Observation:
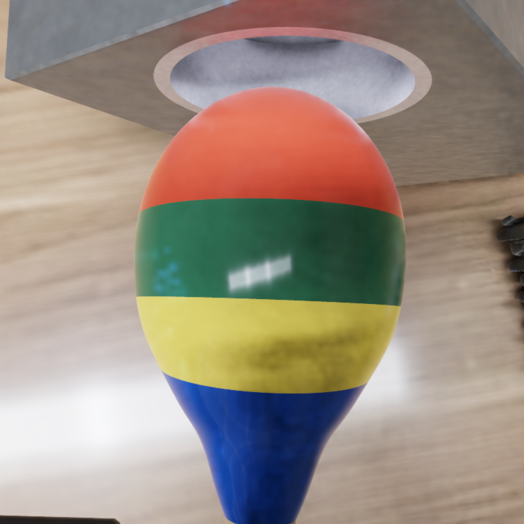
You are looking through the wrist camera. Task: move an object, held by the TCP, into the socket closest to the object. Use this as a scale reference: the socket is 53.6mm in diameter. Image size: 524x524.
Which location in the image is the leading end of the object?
(276, 91)
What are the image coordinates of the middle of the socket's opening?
(291, 88)
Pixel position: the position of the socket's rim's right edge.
(412, 91)
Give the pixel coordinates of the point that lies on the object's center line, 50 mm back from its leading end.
(267, 323)
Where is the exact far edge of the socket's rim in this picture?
(289, 124)
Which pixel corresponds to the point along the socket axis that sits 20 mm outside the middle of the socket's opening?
(288, 176)
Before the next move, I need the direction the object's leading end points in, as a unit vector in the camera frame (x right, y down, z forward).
[0.04, -1.00, 0.02]
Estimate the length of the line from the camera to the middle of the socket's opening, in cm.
14.8 cm
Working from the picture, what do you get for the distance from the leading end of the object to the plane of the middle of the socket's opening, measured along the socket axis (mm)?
2 mm
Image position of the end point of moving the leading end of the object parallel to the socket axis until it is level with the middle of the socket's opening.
(276, 80)
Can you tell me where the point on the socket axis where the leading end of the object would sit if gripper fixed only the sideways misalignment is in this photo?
(291, 98)
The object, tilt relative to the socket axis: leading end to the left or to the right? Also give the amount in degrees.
0°
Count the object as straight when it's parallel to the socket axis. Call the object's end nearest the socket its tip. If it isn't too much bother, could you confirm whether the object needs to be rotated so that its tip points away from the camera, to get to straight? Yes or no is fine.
Yes
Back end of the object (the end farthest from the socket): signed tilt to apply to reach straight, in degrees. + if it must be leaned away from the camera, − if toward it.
-3°
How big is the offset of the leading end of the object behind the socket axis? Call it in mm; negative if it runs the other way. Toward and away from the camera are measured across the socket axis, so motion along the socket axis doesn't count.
-4
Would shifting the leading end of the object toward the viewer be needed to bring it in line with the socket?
no
